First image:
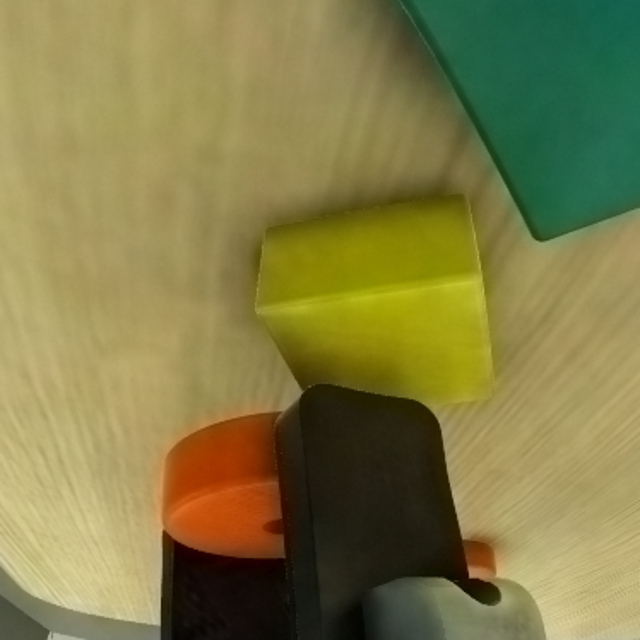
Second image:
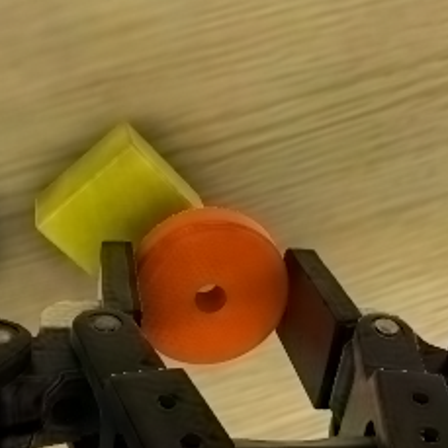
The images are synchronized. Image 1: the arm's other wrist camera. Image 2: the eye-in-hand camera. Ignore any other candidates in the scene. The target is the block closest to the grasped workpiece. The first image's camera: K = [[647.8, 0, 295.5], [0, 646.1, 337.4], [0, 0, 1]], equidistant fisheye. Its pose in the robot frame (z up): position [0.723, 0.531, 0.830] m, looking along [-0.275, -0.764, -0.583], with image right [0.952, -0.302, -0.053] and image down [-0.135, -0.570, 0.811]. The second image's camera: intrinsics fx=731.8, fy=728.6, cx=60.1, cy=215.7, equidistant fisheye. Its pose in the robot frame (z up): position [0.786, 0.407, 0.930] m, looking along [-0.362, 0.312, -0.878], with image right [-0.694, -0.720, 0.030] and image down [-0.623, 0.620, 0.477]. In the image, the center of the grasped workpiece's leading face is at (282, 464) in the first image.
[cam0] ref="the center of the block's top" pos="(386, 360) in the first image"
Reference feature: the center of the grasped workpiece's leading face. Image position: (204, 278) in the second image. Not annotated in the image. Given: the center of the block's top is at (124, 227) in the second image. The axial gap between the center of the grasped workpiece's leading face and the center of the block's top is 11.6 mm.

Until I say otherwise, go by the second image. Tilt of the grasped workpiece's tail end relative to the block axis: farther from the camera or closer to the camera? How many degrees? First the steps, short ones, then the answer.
If it were straight, the grasped workpiece would be seen about 36° from end-on
It's seen about 28° from end-on
Its tail end leans 36 - 28 = 8° closer to the camera, so its leading end points farther from the camera
Answer: 8 degrees closer
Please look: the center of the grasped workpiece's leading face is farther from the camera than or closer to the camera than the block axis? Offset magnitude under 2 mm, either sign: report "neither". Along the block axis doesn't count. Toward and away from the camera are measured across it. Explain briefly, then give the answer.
The second image: leading end at (204, 278), block at (124, 227)
The first image: leading end at (282, 464), block at (386, 360)
Let g be the gap along the axis, d the offset away from the second image's camera, and s the offset to the right in the second image
s ≈ 14.9 mm
In the second image it looks 15.8 mm out along the axis: 0.5 g + 0.86 d - 0.07 s = 15.8
In the first image it looks 15.7 mm out along the axis: 0.83 g - 0.15 d + 0.53 s = 15.7
Solving: g = 11.7 mm, d = 12.8 mm
Answer: farther
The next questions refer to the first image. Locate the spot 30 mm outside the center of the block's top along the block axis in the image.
(390, 558)
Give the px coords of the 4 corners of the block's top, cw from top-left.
(250, 310), (482, 275), (496, 400), (316, 421)
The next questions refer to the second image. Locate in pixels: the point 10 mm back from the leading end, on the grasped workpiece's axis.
(211, 297)
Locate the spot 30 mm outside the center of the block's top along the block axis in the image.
(140, 298)
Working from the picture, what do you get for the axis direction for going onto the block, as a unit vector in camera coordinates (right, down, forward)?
[-0.03, -0.48, 0.88]
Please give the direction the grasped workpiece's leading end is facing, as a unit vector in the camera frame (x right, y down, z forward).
[0.01, -0.37, 0.93]
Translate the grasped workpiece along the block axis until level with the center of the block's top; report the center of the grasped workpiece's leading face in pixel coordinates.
(195, 252)
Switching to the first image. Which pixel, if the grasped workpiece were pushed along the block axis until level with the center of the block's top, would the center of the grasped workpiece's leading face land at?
(286, 399)
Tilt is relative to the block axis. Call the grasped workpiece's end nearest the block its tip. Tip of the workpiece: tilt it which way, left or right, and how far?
7° to the right
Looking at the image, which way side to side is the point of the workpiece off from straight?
Left
